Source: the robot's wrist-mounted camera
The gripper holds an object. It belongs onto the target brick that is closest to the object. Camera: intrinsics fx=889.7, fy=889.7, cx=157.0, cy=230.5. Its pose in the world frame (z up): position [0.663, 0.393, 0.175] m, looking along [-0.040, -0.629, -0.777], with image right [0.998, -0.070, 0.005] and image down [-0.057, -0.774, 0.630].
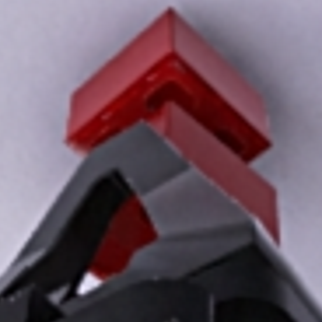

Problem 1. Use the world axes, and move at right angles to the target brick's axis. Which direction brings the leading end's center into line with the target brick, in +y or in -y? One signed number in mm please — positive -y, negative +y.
-7
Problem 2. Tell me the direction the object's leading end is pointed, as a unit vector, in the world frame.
[0.07, 0.04, -1.00]
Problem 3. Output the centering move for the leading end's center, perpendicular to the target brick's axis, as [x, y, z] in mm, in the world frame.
[-0.2, 6.8, 0.0]
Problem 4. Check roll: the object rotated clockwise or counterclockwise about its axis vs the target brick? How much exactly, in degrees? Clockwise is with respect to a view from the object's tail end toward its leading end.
2.8 degrees counterclockwise
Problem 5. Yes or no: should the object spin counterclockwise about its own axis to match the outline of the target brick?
no
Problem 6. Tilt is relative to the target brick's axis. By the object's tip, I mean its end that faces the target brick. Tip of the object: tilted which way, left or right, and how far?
3.8° to the right
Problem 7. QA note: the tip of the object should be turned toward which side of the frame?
Left
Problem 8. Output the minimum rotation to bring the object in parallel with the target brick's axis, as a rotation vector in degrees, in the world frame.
[-2, 4, 0]
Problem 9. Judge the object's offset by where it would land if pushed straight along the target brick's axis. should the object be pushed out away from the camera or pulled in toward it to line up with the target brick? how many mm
pulled in toward the camera, 7 mm
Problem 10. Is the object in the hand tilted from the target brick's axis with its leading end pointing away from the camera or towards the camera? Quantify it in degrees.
2.6 degrees towards
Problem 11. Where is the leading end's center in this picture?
(172, 188)
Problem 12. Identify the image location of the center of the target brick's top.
(168, 149)
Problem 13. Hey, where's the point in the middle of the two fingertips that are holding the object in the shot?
(170, 205)
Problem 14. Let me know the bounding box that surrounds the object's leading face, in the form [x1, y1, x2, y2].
[67, 99, 278, 265]
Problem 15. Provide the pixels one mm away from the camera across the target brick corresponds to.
4.0
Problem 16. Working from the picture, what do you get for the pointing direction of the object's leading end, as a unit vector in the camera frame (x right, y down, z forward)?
[0.06, -0.66, 0.74]
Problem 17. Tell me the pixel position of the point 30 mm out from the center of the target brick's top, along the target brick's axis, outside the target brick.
(171, 242)
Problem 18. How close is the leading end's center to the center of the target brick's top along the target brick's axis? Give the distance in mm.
5 mm
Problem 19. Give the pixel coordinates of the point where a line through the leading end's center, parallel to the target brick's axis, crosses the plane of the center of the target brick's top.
(171, 175)
